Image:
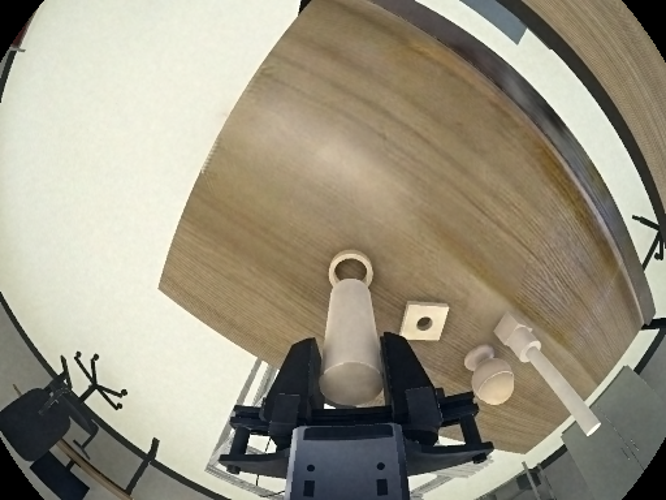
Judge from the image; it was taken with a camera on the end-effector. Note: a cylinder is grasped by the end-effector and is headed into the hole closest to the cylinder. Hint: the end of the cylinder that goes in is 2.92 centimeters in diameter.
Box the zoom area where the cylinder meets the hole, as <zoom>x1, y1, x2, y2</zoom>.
<zoom>270, 160, 480, 370</zoom>
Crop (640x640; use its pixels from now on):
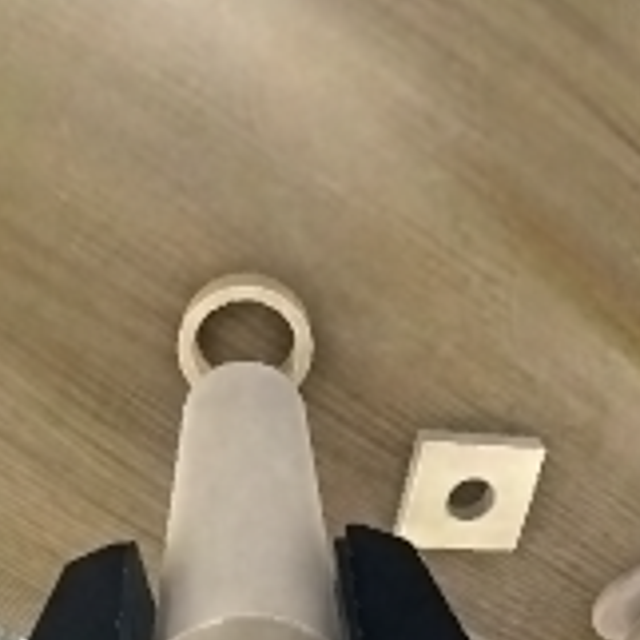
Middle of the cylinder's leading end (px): (244, 416)
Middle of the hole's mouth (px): (245, 351)
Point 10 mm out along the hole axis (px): (244, 363)
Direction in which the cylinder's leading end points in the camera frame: [0.05, -0.28, 0.96]
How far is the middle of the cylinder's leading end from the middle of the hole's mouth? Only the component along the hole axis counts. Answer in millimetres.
Unclear from this far: probably 40 to 66 mm. A closer look would settle it.
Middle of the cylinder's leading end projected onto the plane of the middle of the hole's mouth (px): (244, 338)
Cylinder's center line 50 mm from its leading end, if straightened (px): (242, 534)
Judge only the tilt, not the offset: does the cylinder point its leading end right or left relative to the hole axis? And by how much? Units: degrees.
Left, 1°
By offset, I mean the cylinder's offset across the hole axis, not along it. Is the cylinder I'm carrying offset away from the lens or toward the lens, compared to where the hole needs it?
It's offset toward the lens.
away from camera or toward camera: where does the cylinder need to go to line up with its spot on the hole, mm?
away from camera, 4.0 mm
